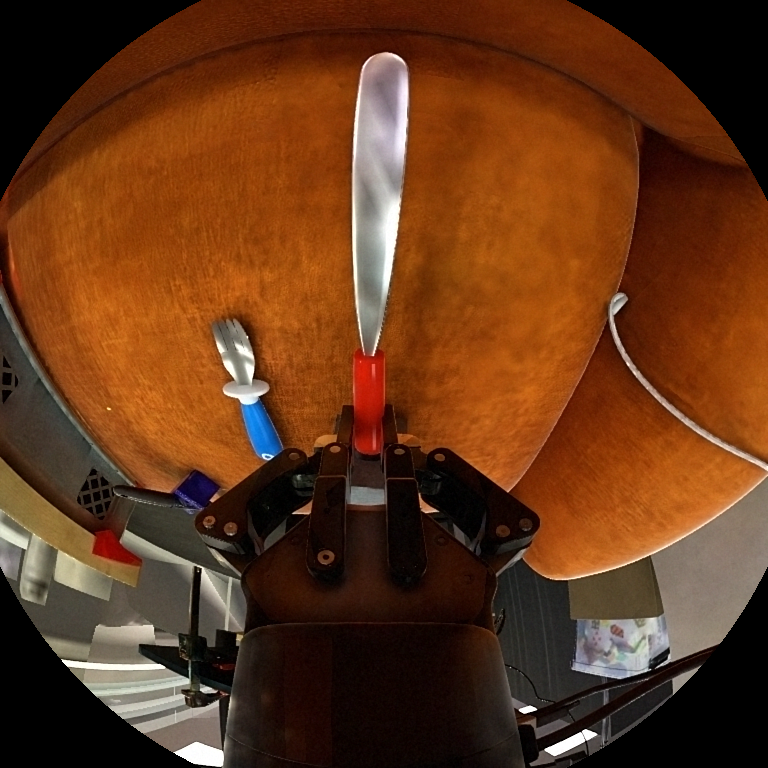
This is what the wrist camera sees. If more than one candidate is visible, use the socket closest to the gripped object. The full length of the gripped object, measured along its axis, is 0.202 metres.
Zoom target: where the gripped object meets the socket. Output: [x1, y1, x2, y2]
[310, 370, 420, 480]
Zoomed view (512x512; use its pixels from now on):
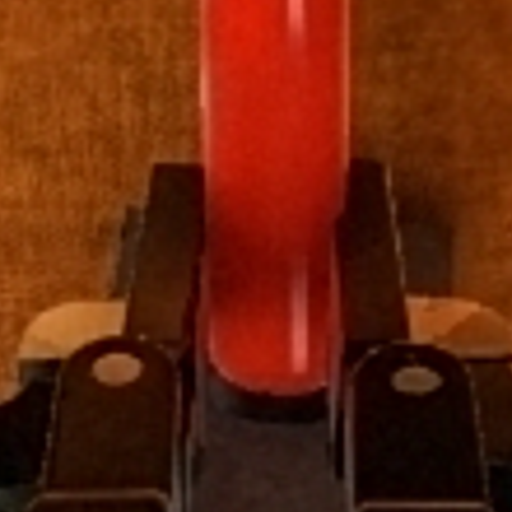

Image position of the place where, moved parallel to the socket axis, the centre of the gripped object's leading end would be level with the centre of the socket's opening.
[276, 386]

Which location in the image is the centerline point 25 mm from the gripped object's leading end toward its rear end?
[276, 270]

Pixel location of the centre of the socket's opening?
[277, 387]

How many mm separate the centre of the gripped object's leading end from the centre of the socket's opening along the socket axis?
2.3 mm

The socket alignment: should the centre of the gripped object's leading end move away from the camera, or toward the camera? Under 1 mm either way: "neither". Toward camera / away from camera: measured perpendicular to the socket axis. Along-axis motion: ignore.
neither

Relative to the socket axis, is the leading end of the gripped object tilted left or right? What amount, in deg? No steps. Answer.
0.7° left

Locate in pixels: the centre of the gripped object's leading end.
[276, 378]

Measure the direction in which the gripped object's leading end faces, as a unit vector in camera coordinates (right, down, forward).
[-0.04, 0.72, 0.69]

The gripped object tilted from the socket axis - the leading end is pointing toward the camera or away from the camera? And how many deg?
2.2° toward

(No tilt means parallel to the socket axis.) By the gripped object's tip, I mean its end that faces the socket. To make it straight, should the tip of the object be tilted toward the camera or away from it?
The tip should be tilted 2.2° away from the camera.
